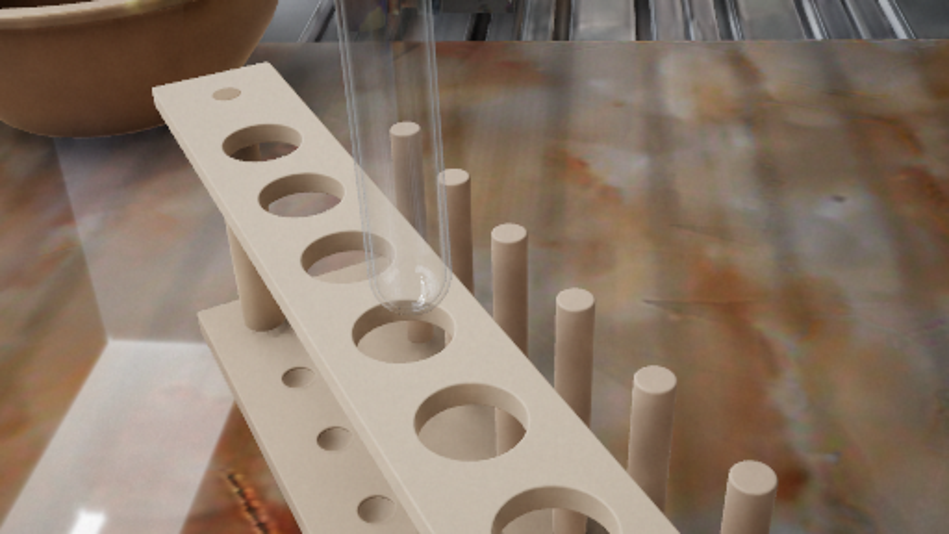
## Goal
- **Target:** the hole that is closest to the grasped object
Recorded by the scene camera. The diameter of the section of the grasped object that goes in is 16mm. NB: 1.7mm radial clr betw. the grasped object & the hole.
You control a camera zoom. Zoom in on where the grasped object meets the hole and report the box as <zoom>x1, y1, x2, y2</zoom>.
<zoom>200, 10, 600, 410</zoom>
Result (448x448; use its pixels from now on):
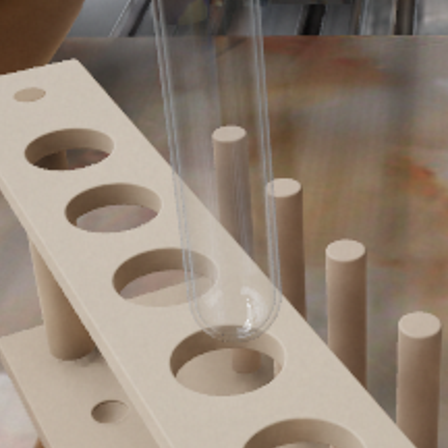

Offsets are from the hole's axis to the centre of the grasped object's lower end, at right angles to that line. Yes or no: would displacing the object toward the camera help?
Yes

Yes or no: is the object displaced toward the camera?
No

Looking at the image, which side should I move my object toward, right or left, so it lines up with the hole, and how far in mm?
Left, 2 mm

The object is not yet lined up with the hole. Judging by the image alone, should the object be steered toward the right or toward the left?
Toward the left

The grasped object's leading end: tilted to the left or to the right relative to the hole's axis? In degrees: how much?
1° right

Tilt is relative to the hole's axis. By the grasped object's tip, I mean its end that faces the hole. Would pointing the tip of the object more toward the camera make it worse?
Yes

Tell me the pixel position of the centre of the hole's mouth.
[227, 358]

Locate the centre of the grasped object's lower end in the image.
[238, 334]

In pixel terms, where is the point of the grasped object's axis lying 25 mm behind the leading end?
[226, 207]

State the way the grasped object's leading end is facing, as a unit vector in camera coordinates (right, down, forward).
[0.05, 0.85, 0.53]

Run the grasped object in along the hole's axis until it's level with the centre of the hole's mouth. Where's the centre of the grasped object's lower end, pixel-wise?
[239, 341]
